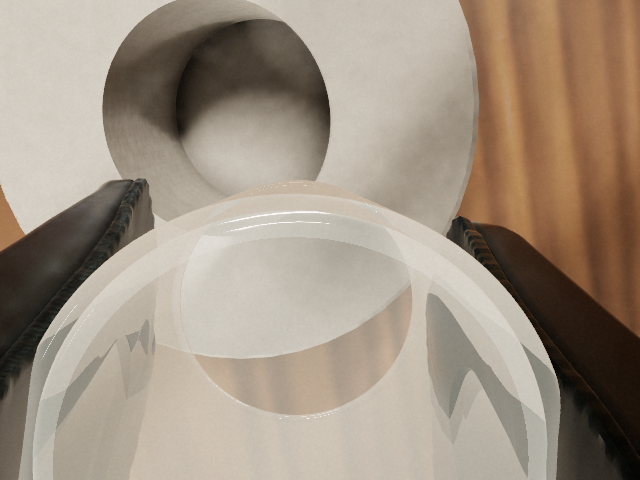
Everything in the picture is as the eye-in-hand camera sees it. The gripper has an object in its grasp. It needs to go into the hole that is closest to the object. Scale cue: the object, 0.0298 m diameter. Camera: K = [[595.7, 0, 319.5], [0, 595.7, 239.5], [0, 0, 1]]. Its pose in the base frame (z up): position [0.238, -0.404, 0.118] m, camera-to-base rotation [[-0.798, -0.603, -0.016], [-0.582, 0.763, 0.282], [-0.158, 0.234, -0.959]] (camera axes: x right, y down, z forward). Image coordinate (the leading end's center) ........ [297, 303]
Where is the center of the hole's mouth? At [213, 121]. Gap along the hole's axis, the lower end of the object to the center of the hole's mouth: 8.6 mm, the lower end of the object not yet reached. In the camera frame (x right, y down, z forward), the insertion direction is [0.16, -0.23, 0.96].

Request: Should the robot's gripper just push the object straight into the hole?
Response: Not yet. Swing the object's back end 11.0 degrees left and 7.0 degrees down in the image, pivoting on its leading end. Move the object 12.6 mm left and 21.2 mm up in the image. Then guide it straight in.
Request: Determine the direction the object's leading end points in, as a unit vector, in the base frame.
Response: [0.08, 0.21, -0.97]
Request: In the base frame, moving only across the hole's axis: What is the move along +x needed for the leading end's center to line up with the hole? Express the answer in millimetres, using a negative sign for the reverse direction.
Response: 22.7
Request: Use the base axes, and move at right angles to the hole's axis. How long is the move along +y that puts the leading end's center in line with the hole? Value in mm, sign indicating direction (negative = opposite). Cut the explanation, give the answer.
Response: -9.7
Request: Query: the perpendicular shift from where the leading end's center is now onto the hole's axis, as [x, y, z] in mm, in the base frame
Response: [22.7, -9.7, 0.0]
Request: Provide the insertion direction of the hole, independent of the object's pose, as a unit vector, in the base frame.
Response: [0.00, 0.00, -1.00]
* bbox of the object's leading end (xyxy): [173, 180, 418, 420]
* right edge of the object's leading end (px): [419, 304]
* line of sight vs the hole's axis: 19.2 degrees
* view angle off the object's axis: 12.8 degrees
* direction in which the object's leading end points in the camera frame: [-0.03, -0.12, 0.99]
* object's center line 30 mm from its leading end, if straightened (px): [216, 442]
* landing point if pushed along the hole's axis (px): [309, 282]
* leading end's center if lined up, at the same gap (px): [188, 124]
